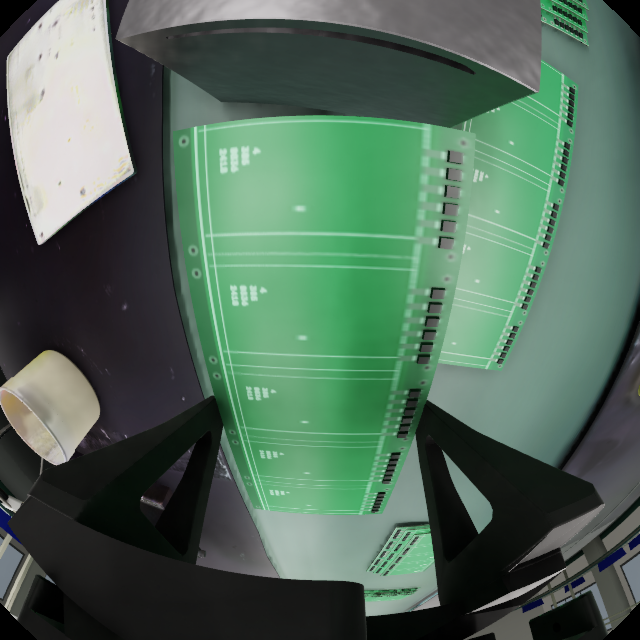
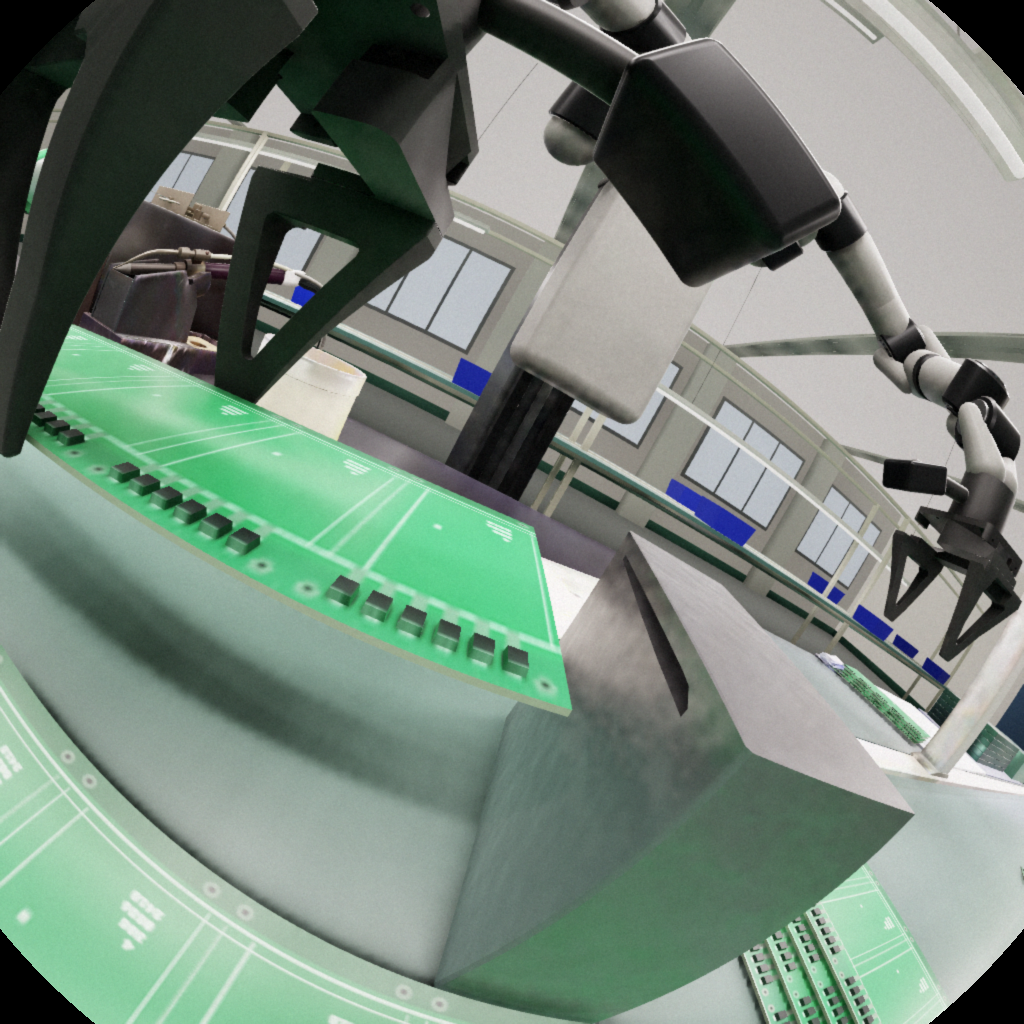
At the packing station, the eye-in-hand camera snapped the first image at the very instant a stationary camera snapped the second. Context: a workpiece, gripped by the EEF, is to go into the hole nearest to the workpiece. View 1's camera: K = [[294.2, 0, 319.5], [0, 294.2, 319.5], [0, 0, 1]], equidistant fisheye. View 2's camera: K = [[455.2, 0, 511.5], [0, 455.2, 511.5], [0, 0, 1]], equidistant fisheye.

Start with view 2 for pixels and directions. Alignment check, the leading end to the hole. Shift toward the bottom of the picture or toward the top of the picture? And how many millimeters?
Up, 6 mm
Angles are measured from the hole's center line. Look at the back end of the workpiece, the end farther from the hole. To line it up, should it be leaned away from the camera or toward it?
Away
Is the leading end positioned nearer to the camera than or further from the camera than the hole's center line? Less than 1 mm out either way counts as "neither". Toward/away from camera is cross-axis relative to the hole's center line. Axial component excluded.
Nearer
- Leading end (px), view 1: [321, 116]
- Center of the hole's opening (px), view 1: [314, 33]
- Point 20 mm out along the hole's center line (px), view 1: [299, 101]
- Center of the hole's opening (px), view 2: [643, 607]
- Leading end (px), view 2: [544, 584]
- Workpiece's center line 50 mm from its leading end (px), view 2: [317, 485]
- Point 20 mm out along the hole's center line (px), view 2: [565, 563]
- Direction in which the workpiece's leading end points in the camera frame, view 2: [0.91, 0.40, 0.12]
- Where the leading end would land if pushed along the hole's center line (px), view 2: [635, 634]
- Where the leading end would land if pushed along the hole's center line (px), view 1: [337, 43]
